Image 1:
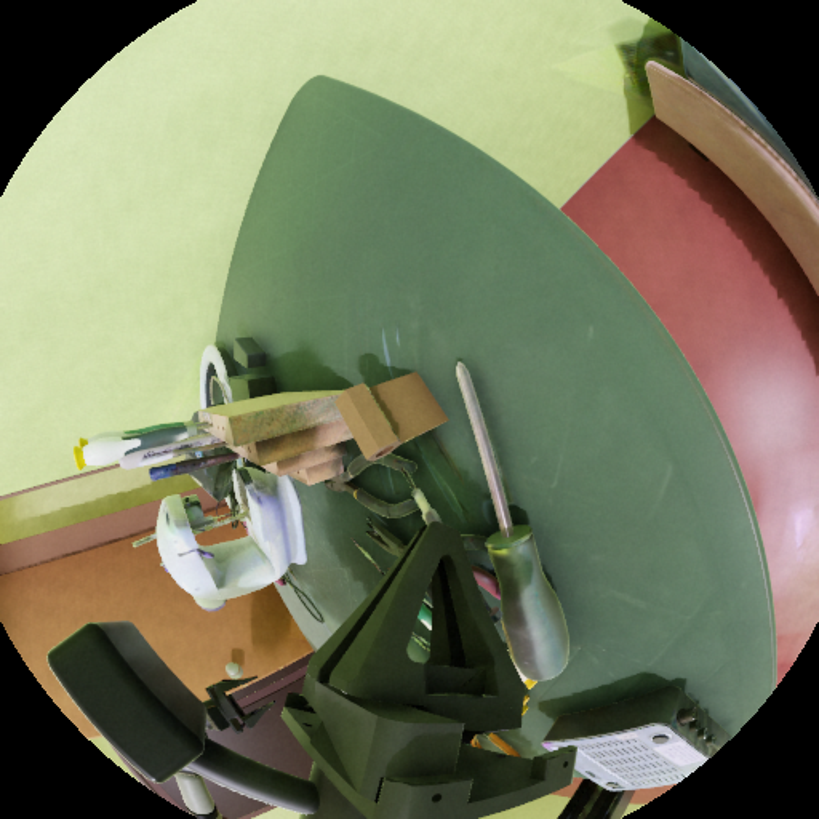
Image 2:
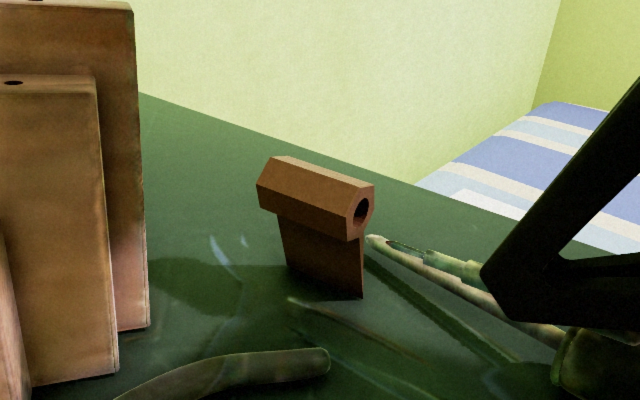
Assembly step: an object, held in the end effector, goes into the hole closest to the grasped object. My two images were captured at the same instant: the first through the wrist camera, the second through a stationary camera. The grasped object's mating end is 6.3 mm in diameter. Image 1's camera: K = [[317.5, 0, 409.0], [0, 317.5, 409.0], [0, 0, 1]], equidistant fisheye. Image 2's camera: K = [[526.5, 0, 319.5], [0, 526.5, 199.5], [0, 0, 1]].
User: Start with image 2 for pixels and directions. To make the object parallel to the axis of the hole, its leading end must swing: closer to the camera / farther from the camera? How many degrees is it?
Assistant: closer, 1°
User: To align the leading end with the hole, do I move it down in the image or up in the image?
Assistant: up
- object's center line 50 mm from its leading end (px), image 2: (577, 312)
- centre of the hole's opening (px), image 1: (384, 451)
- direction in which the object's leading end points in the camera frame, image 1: [-0.49, -0.82, 0.29]
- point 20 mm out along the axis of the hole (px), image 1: (408, 490)
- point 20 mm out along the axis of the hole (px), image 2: (426, 237)
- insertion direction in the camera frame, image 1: [-0.52, -0.81, 0.29]
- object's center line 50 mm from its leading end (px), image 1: (458, 563)
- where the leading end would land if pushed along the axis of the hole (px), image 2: (356, 230)
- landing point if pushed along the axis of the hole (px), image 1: (391, 449)
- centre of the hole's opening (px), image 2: (361, 213)
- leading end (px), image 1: (402, 467)
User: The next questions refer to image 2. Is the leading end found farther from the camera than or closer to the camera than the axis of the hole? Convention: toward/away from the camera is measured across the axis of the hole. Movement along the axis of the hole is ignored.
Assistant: farther
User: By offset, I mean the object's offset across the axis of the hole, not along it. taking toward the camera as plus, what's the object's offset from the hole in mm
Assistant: -1.2 mm
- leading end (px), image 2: (386, 241)
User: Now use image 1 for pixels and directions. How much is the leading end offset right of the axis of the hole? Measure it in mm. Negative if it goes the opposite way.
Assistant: +3.0
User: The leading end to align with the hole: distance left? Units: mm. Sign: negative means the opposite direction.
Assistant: +3.0
